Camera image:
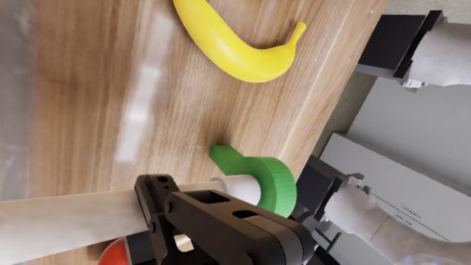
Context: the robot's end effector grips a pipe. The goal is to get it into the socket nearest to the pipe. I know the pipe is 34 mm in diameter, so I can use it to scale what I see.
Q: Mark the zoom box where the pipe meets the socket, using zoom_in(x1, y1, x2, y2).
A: zoom_in(200, 130, 300, 230)
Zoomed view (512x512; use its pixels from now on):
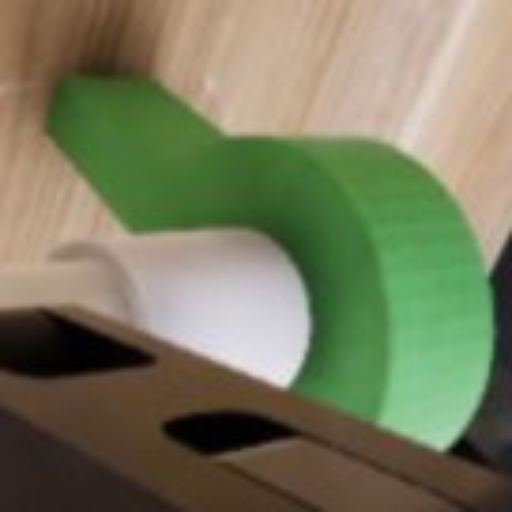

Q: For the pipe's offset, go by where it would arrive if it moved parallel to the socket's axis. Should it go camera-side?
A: No.

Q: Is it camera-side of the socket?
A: Yes.

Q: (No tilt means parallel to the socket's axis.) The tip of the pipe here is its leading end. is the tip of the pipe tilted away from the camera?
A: yes
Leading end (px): (243, 313)
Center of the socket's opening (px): (248, 314)
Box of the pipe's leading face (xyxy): [182, 228, 310, 401]
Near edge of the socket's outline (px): (308, 304)
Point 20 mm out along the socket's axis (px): (176, 325)
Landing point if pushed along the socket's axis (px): (263, 309)
